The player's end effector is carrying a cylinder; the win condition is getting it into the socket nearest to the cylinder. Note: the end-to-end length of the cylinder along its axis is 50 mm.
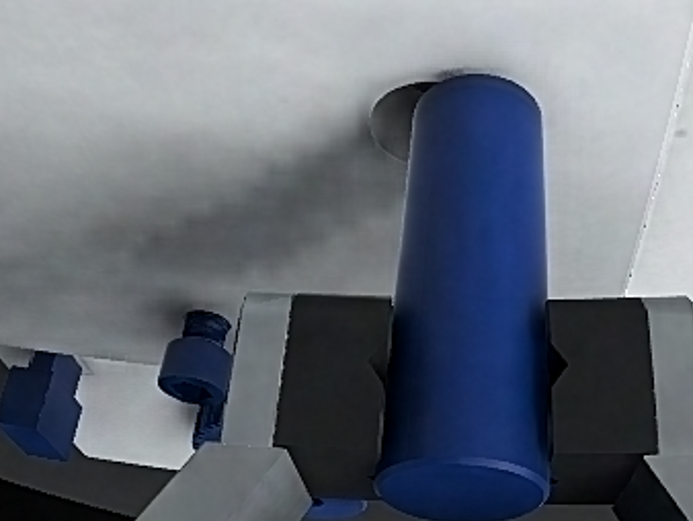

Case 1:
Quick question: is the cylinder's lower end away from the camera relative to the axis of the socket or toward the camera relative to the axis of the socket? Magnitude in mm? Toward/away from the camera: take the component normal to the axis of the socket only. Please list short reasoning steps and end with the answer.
Leading end at (477, 119), socket at (434, 127)
Gap along the axis ≈ 1.8 mm
Pushed straight in, it lands at (478, 108)
Its miss has a component of 20.8 px toward the camera
Scale that way ≈ 5.17 px/mm
Offset = 20.8 / 5.17 = 4.0 mm
So: 4.0 mm toward

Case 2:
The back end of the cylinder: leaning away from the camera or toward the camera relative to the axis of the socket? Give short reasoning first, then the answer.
If it were straight, the cylinder would be seen about 48° from end-on
It's seen about 44° from end-on
Its back end leans 48 - 44 = 4° toward the camera, so its leading end points away from the camera
So: toward

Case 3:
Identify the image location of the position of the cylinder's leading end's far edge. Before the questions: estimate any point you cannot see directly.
(474, 162)

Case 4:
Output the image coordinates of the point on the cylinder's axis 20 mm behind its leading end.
(473, 245)

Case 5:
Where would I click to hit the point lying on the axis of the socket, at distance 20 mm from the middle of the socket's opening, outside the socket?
(424, 255)

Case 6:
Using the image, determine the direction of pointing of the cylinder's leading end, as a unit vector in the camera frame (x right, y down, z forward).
[0.10, -0.67, 0.74]

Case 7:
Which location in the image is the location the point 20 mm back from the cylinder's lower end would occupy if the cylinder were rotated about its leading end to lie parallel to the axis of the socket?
(473, 251)

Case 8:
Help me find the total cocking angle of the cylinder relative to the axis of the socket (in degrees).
4
